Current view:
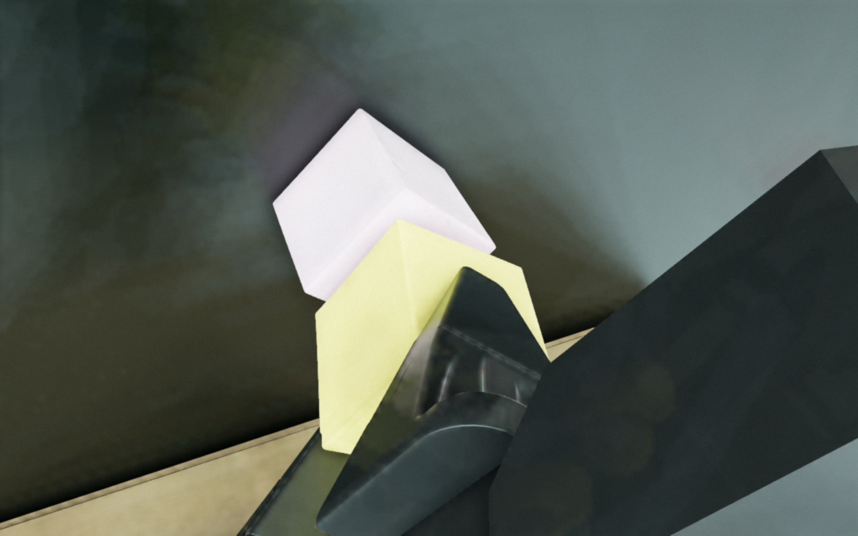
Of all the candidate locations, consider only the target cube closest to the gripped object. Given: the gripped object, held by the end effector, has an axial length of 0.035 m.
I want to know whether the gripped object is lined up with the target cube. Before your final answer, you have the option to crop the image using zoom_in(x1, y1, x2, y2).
zoom_in(230, 40, 570, 380)
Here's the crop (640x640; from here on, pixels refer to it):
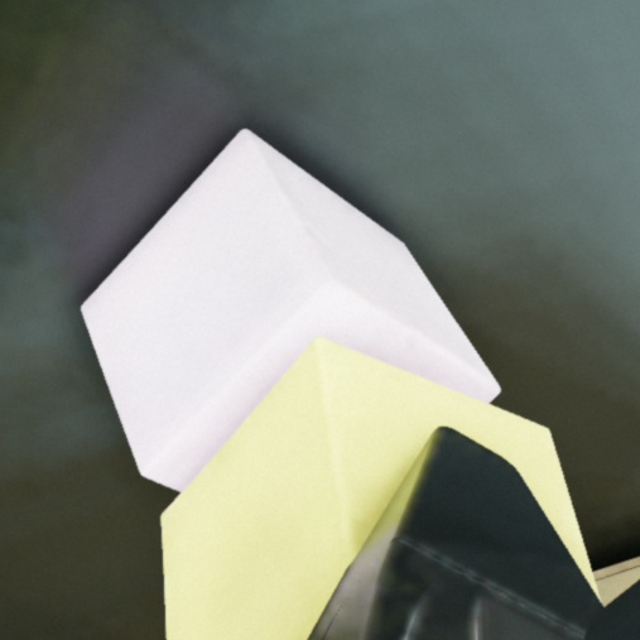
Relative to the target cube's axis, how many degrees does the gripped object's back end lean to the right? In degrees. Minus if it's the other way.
-13
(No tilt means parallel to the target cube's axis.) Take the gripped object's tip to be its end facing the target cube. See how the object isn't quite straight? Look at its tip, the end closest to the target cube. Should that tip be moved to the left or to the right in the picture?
Left
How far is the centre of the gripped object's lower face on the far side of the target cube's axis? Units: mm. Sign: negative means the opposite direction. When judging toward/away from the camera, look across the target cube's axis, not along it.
-1.9
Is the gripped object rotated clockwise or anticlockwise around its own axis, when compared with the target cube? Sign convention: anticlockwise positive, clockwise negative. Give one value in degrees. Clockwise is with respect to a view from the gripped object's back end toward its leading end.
13
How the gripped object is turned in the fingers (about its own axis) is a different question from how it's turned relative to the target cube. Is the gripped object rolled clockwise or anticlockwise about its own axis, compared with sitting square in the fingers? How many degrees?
0°
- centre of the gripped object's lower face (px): [353, 469]
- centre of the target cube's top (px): [329, 433]
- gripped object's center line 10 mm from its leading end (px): [364, 534]
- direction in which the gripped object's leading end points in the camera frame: [-0.14, -0.74, 0.66]
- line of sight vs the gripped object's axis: 50°
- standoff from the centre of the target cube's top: 8.8 mm
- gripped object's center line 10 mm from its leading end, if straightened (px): [383, 527]
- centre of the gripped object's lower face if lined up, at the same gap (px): [353, 480]
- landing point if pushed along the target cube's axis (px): [328, 421]
